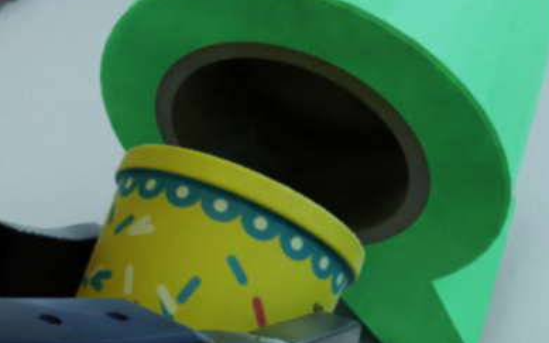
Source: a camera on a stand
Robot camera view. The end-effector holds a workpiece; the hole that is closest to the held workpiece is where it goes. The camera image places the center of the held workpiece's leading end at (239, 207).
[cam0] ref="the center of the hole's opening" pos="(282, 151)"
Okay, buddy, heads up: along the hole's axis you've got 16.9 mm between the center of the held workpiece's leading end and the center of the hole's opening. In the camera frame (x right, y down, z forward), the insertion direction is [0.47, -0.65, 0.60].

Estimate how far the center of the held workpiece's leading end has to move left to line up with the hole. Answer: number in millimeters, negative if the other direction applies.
-2.4

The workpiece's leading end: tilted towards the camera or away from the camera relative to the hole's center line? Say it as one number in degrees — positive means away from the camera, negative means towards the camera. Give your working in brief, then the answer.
If it were straight, the workpiece would be seen about 56° from end-on
It's seen about 74° from end-on
Its rear end leans 74 - 56 = 18° away from the camera, so its leading end points towards the camera
Answer: -18

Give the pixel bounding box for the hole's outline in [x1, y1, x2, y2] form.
[171, 57, 408, 234]

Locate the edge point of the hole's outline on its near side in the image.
(323, 75)

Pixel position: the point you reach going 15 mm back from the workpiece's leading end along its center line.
(207, 282)

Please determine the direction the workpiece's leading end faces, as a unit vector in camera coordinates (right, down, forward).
[0.43, -0.84, 0.34]

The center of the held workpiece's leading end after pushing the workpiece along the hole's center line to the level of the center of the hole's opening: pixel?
(273, 143)

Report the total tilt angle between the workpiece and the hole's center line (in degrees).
18
